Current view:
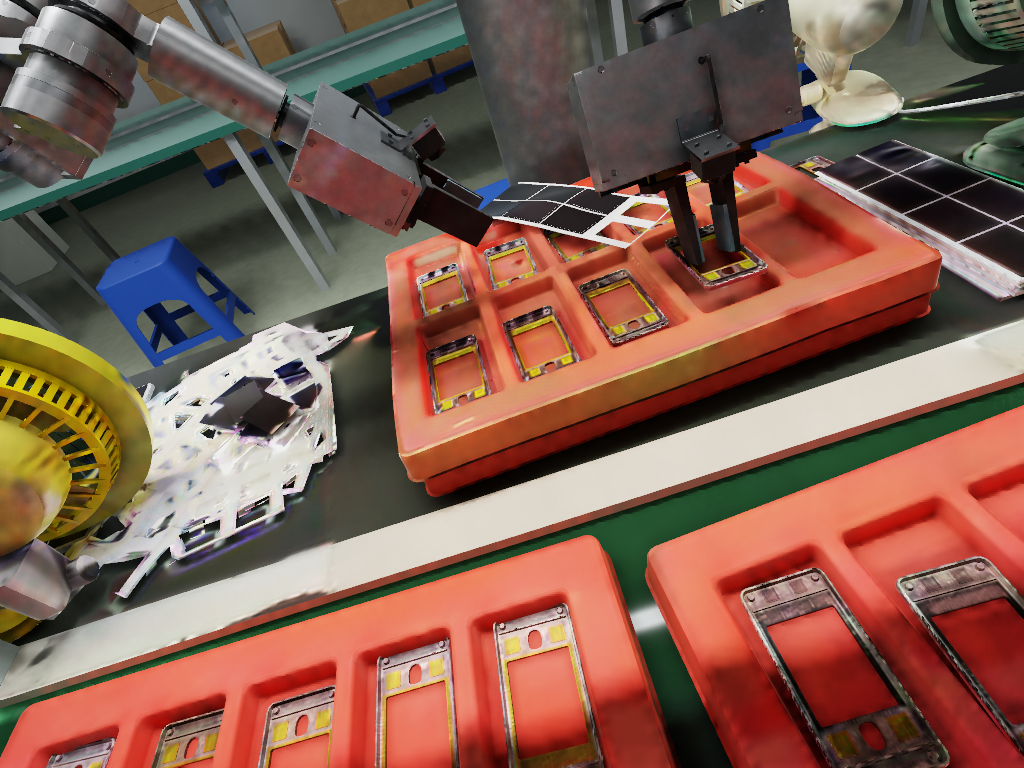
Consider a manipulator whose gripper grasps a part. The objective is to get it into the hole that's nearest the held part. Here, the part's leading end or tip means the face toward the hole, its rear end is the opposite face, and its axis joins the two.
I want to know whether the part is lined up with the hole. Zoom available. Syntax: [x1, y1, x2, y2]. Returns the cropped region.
[550, 70, 860, 380]
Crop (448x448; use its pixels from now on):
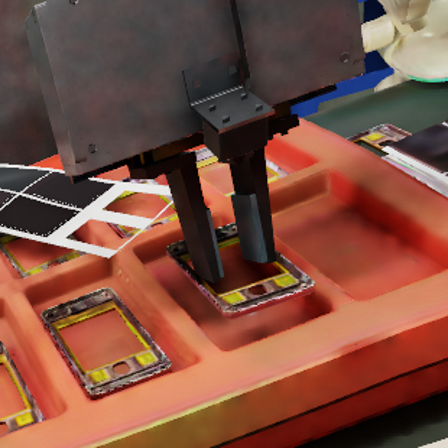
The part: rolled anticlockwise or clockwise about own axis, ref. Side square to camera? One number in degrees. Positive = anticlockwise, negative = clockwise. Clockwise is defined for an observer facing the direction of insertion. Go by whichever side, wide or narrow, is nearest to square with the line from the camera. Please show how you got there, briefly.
Across its leading end, its midline runs from [193, 284] to [276, 256]
Square to the camera, that would run from [190, 277] to [280, 264]
So it's rolled about 21° anticlockwise
So: 21
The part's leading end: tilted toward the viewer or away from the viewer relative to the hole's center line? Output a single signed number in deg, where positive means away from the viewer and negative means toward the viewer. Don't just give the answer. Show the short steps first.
Leading end at [234, 270]
10 mm back along its center line: [233, 255]
If it were straight, that would be at [234, 256]
The difference has a component of 0.7 px away from the viewer
At about 0.97 px/mm, that's 0.7 / 0.97 = 0.7 mm
Its rear end leans asin(0.7 / 10) = 4° that way, so its leading end points toward the viewer
So: -4
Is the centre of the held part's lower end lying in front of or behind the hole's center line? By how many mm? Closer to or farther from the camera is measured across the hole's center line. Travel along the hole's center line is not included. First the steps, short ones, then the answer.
Leading end at [234, 270], hole at [222, 274]
Gap along the axis ≈ 6.0 mm
Pushed straight in, it lands at [234, 279]
Its miss has a component of 6.1 px toward the viewer
Scale that way ≈ 0.97 px/mm
Offset = 6.1 / 0.97 = 6.3 mm
So: In front, 6.3 mm
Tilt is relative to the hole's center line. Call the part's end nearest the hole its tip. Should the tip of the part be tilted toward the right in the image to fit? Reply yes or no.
no
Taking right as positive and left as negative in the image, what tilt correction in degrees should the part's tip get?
-3°
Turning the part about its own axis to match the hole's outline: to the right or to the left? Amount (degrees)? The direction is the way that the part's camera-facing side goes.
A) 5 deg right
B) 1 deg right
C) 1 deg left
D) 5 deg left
A
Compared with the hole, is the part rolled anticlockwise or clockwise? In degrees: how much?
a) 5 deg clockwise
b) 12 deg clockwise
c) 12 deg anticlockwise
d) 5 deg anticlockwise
a
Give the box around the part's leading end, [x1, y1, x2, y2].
[164, 227, 319, 322]
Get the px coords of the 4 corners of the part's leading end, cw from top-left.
[164, 253], [240, 227], [319, 292], [227, 322]
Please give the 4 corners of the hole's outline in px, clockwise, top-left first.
[128, 248], [220, 213], [339, 307], [225, 351]
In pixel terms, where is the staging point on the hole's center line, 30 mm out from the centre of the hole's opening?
[220, 229]
